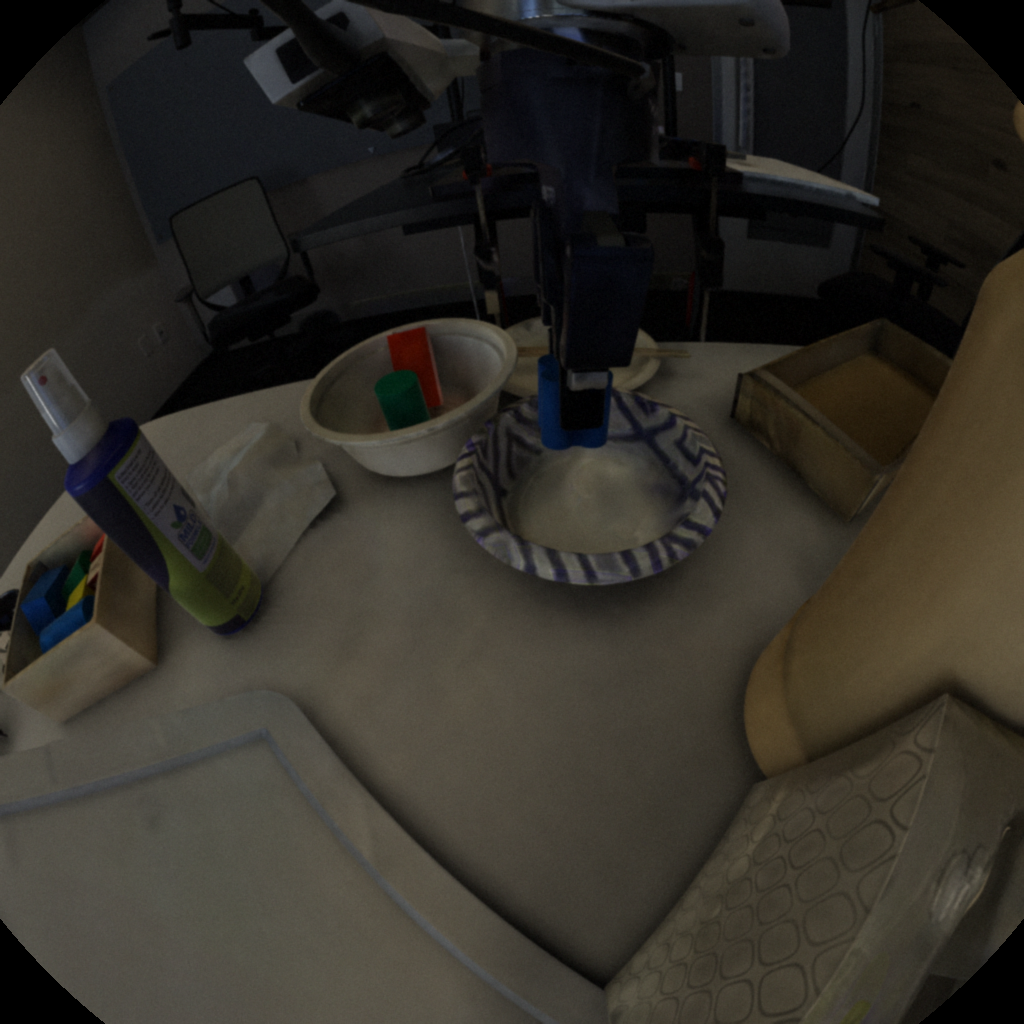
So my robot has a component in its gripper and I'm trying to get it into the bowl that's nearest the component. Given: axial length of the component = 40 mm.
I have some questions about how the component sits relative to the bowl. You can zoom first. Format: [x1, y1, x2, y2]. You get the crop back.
[380, 270, 800, 690]
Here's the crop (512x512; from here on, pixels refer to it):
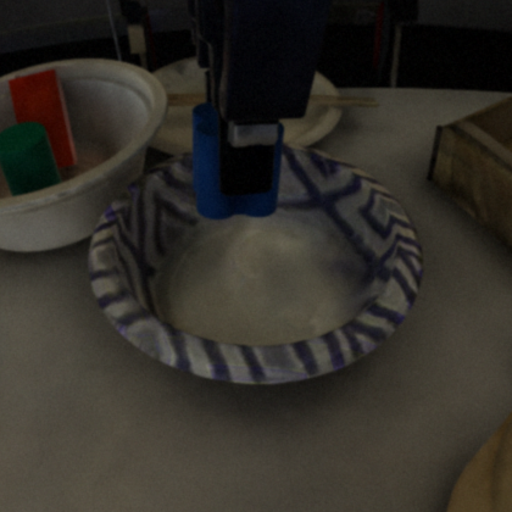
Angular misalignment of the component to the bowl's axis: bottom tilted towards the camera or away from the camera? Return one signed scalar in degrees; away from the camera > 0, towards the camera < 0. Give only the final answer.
-7
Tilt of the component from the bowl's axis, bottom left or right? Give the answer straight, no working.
Left
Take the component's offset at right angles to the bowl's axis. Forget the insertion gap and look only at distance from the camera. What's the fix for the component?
Move it toward the camera.
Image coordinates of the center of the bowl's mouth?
(255, 227)
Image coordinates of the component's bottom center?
(234, 196)
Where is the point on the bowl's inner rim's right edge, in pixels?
(395, 227)
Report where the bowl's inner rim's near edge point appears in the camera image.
(259, 346)
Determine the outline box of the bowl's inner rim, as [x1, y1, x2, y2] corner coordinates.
[114, 147, 397, 345]
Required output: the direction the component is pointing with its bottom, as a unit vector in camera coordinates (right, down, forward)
[0.05, 0.73, 0.68]
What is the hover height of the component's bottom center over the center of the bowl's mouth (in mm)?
5.3 mm
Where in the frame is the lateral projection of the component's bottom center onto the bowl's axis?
(255, 218)
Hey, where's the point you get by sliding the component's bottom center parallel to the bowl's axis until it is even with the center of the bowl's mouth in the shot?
(234, 205)
